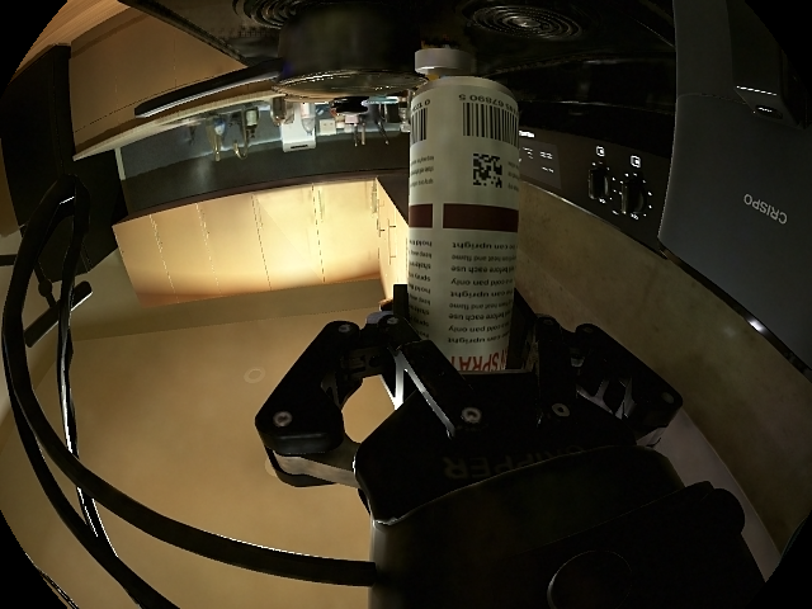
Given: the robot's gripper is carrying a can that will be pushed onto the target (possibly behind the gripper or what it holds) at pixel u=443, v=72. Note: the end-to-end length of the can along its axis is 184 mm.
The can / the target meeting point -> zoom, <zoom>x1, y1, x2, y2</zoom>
<zoom>340, 10, 640, 310</zoom>
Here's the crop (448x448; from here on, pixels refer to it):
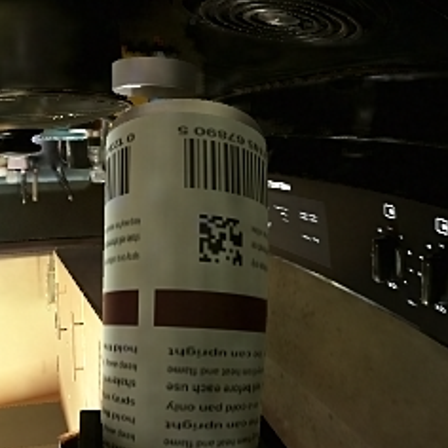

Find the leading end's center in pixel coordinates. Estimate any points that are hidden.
(185, 130)

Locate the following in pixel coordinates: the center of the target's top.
(154, 93)

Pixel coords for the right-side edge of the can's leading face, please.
(260, 135)

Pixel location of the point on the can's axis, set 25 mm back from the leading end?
(186, 197)

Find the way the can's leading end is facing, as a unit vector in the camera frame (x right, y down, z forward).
[0.02, -0.97, -0.24]

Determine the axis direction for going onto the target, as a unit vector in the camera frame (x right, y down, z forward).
[0.00, -0.83, -0.55]

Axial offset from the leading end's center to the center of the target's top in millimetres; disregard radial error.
11.2 mm

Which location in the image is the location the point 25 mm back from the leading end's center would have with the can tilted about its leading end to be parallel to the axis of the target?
(183, 199)

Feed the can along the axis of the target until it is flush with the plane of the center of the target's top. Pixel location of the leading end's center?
(186, 99)

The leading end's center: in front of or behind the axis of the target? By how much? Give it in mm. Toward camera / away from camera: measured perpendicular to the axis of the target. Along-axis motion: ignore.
Hard to tell from this view: somewhere between 7.0 mm behind and 23.0 mm behind. A closer look or another angle would help.

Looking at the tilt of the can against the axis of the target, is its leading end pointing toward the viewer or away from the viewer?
Away

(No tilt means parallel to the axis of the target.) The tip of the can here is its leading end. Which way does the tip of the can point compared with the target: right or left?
Left

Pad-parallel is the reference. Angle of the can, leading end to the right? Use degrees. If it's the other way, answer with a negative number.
0
